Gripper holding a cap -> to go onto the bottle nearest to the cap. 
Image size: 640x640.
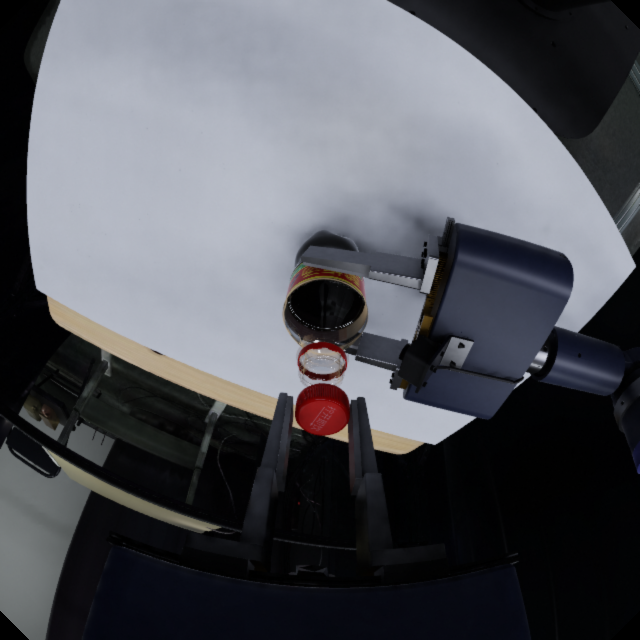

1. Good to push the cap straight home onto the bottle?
No. Swing the cap's rear end 15 degrees farther from the camera, pivoting on its leading end. Move the cap 2 mm left and 6 mm closer to the camera. Then push it straight on.
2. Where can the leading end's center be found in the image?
(322, 403)
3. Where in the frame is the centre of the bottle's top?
(321, 379)
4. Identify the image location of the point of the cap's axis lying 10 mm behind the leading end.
(322, 415)
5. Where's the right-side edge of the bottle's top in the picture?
(343, 380)
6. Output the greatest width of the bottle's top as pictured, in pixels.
43
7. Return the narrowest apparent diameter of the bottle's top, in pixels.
27
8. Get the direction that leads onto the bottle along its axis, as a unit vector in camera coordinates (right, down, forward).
[0.05, -0.63, 0.77]
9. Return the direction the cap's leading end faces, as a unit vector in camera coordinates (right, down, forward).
[0.03, -0.42, 0.91]
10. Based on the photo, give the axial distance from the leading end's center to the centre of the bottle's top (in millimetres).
13
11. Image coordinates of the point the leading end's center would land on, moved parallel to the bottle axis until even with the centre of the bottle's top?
(323, 385)
